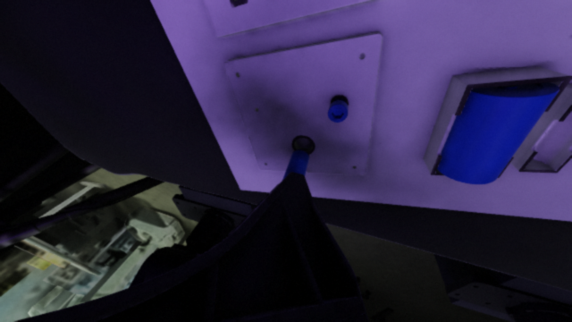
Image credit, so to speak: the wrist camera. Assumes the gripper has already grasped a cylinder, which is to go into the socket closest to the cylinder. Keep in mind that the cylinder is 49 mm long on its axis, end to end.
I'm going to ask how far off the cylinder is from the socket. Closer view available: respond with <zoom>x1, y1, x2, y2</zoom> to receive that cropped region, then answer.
<zoom>250, 110, 350, 210</zoom>
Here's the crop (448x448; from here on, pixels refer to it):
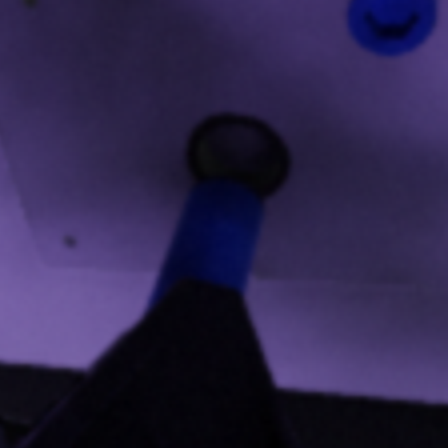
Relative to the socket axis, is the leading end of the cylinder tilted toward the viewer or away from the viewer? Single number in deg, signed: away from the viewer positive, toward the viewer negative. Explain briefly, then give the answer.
Leading end at (225, 205)
20 mm back along its center line: (205, 271)
If it were straight, that would be at (203, 269)
The difference has a component of 0.8 px away from the viewer
At about 3.88 px/mm, that's 0.8 / 3.88 = 0.2 mm
Its rear end leans asin(0.2 / 20) = 1° that way, so its leading end points toward the viewer
Final answer: -1
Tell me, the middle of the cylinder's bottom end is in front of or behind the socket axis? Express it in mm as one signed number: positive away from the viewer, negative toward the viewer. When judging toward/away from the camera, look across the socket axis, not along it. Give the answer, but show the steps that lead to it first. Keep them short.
Leading end at (225, 205), socket at (237, 160)
Gap along the axis ≈ 8.4 mm
Pushed straight in, it lands at (234, 182)
Its miss has a component of 22.1 px away from the viewer
Scale that way ≈ 3.85 px/mm
Offset = 22.1 / 3.85 = 5.7 mm
Final answer: 5.7
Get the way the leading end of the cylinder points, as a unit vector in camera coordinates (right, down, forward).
[0.25, -0.63, 0.74]
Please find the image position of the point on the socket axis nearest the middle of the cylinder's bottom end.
(229, 183)
